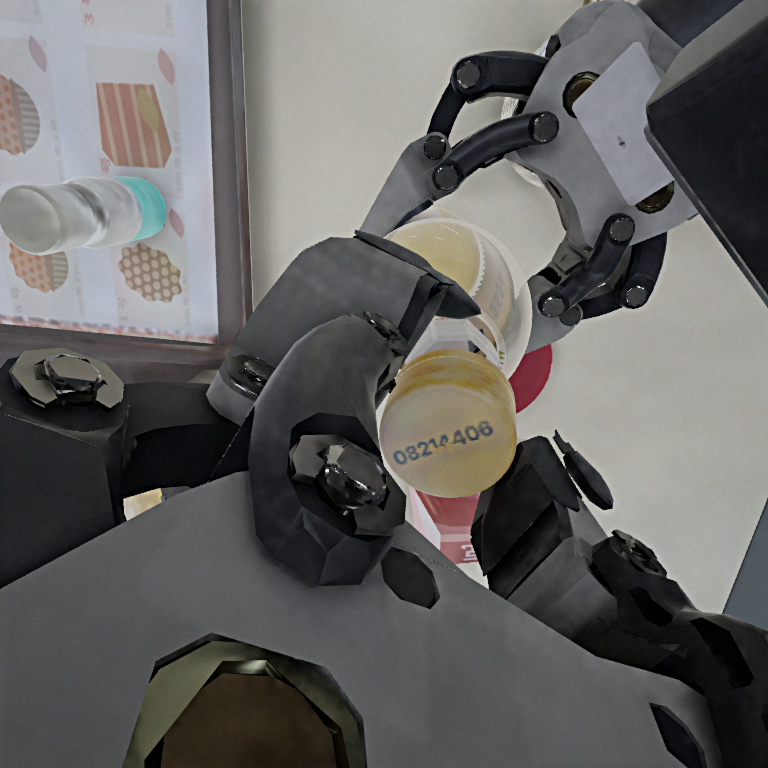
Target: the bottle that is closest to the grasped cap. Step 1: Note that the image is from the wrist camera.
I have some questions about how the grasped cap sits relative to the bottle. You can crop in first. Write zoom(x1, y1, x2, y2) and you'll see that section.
zoom(320, 320, 540, 540)
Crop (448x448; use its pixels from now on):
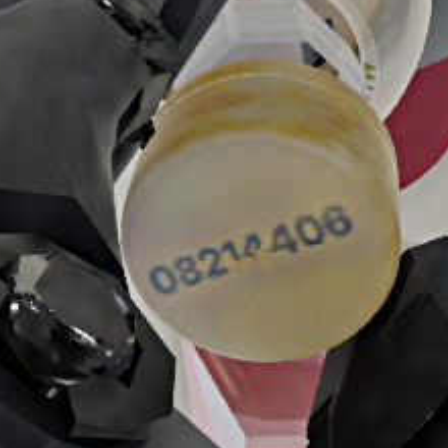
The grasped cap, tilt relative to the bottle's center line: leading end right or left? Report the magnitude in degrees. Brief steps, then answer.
Leading end at (266, 174)
10 mm back along its center line: (260, 218)
If it were straight, that would be at (273, 212)
The difference has a component of 14.0 px left
At about 9.47 px/mm, that's 14.0 / 9.47 = 1.5 mm
Its rear end leans asin(1.5 / 10) = 9° that way, so its leading end points right
Answer: 9 deg right
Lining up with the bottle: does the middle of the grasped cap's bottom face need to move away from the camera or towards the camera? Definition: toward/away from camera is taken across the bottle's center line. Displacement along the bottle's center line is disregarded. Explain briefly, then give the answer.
Leading end at (266, 174), bottle at (271, 122)
Gap along the axis ≈ 3.2 mm
Pushed straight on, it lands at (264, 162)
Its miss has a component of 38.0 px away from the camera
Scale that way ≈ 7.9 px/mm
Offset = 38.0 / 7.9 = 4.8 mm
Answer: towards
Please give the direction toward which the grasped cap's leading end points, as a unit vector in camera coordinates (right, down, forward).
[0.17, -0.44, 0.88]
